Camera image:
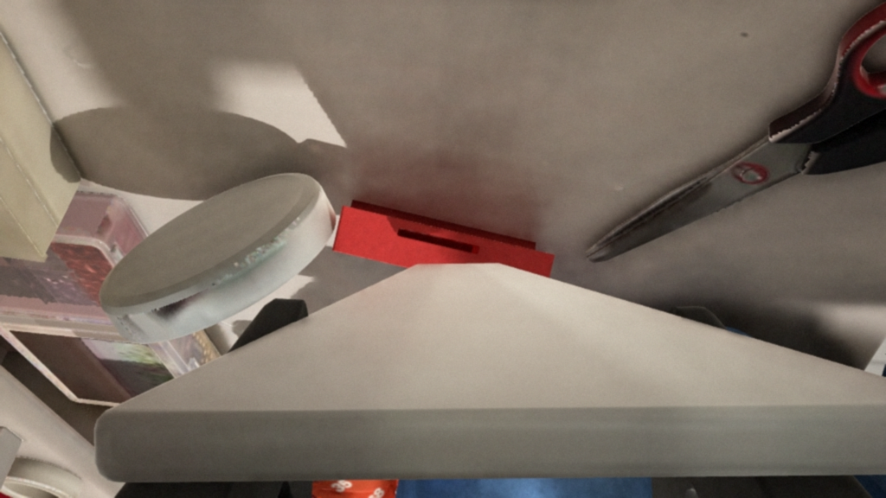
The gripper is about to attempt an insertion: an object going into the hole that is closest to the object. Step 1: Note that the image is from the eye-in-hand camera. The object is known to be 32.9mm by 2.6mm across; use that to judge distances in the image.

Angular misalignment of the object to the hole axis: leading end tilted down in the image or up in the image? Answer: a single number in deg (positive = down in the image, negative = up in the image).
0

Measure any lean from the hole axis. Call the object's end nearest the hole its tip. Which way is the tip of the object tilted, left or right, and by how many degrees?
Right, 3 degrees

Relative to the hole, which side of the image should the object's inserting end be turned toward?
Left

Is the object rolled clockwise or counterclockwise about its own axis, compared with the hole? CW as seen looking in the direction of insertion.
counterclockwise

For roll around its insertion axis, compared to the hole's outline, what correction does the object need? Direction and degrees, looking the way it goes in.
Clockwise 14°

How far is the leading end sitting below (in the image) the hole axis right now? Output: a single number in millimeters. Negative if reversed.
10

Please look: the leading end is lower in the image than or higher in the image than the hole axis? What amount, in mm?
10 mm lower

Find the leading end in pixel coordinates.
(458, 266)

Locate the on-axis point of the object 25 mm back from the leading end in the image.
(458, 268)

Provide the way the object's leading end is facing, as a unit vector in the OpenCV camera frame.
[0.01, 0.00, 1.00]

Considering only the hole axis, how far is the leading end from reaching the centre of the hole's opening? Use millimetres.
Can't tell exactly from nearly end-on: probably 0 to 29 mm. A side view would help.

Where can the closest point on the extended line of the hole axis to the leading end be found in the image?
(439, 240)

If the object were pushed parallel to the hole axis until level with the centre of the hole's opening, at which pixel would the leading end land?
(456, 266)

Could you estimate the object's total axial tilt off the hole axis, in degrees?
3
